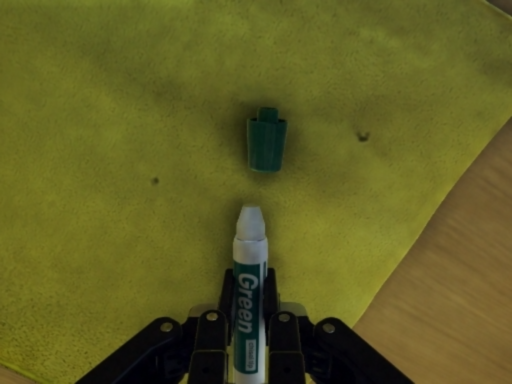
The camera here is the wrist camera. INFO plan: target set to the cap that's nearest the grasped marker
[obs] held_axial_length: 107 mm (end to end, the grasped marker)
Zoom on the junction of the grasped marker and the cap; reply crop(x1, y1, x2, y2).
crop(170, 140, 350, 320)
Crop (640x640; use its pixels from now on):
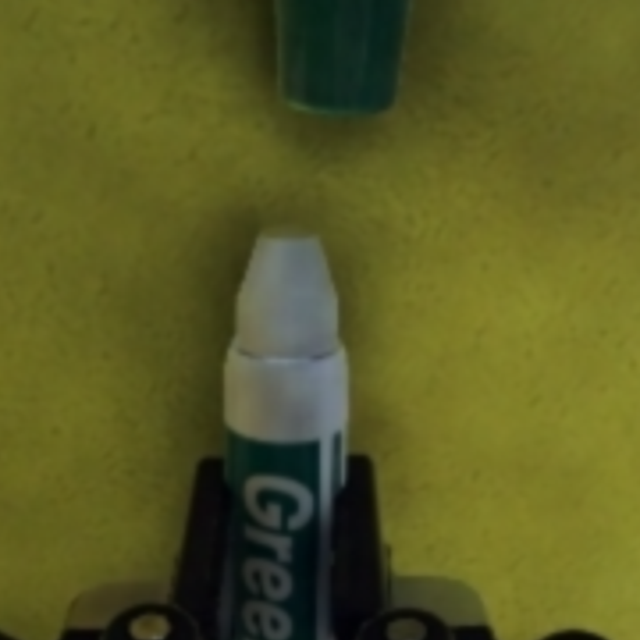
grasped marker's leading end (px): [288, 232]
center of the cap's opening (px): [338, 99]
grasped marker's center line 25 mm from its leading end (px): [286, 399]
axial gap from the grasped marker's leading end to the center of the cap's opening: 0.020 m
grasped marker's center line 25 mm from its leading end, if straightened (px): [281, 391]
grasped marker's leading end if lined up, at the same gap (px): [330, 234]

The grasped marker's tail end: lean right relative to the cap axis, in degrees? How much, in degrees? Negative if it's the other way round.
+2

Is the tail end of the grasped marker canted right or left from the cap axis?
right

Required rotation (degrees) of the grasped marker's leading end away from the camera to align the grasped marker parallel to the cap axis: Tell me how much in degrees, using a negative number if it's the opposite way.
-6
